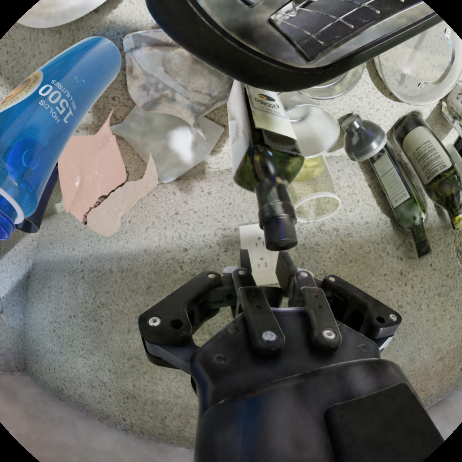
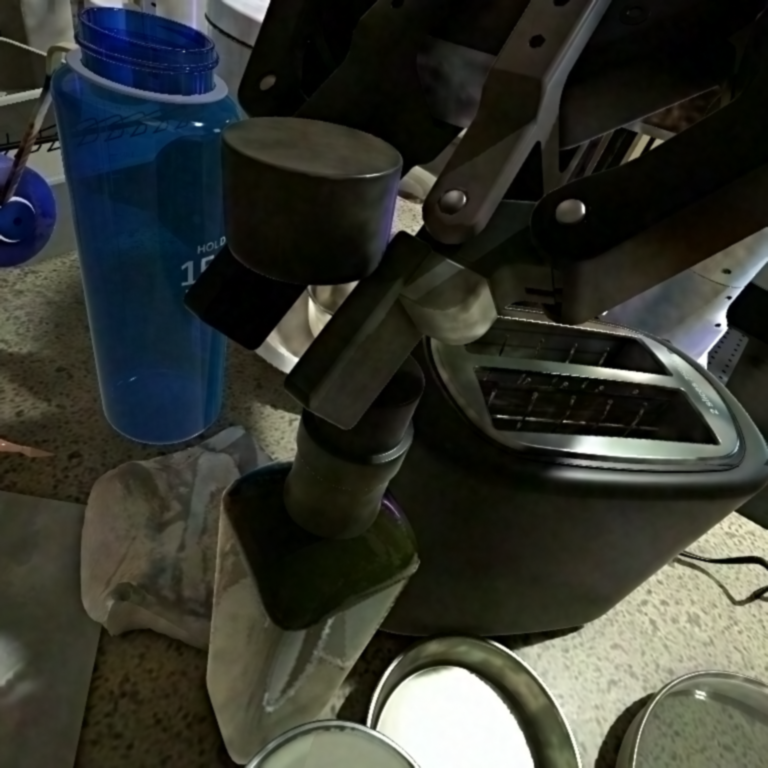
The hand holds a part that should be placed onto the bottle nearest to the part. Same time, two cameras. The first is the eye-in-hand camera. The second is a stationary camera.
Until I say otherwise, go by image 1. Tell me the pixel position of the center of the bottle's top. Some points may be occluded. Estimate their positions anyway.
[281, 245]
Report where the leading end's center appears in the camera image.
[263, 289]
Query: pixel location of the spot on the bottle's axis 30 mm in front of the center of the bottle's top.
[287, 285]
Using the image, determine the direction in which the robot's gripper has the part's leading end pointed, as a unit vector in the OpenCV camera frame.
[0.06, -0.91, 0.40]
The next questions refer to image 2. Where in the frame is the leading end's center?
[307, 247]
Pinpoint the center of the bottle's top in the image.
[376, 369]
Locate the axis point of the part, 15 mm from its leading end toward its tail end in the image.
[313, 167]
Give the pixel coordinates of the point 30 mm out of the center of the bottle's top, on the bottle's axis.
[414, 261]
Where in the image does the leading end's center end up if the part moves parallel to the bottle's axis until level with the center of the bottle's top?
[287, 357]
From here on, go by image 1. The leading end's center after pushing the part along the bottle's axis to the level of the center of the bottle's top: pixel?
[260, 253]
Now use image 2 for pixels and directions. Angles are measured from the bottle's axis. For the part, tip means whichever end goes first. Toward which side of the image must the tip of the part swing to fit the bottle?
Left
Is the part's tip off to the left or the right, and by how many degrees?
The right, 6°
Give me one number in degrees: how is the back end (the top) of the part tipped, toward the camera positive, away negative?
-3°
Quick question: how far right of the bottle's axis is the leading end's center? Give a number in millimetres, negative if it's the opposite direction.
-21
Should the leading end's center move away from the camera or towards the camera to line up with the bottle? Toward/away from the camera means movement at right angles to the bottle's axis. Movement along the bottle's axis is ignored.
away
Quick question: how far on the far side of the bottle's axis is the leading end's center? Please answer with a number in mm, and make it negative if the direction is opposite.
-4
